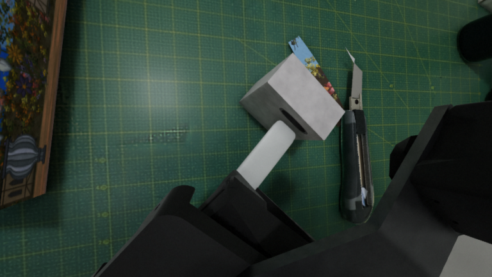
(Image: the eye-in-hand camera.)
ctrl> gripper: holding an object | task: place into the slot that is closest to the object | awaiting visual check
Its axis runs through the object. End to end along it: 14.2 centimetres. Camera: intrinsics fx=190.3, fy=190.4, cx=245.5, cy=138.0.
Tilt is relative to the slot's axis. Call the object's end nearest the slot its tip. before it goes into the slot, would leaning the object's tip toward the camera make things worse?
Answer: yes

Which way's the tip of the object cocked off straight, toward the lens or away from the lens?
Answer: Toward

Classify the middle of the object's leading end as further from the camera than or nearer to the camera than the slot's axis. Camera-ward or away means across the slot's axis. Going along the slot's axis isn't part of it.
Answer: Further
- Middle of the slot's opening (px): [293, 121]
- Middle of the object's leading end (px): [288, 126]
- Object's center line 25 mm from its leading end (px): [270, 149]
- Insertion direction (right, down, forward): [0.63, -0.76, 0.19]
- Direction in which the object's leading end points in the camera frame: [0.63, -0.77, 0.12]
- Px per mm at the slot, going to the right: 1.2
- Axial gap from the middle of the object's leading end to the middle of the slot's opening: 3.5 mm
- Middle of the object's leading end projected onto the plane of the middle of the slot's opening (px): [290, 123]
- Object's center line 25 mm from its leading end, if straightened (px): [271, 149]
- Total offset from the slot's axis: 7.6 mm
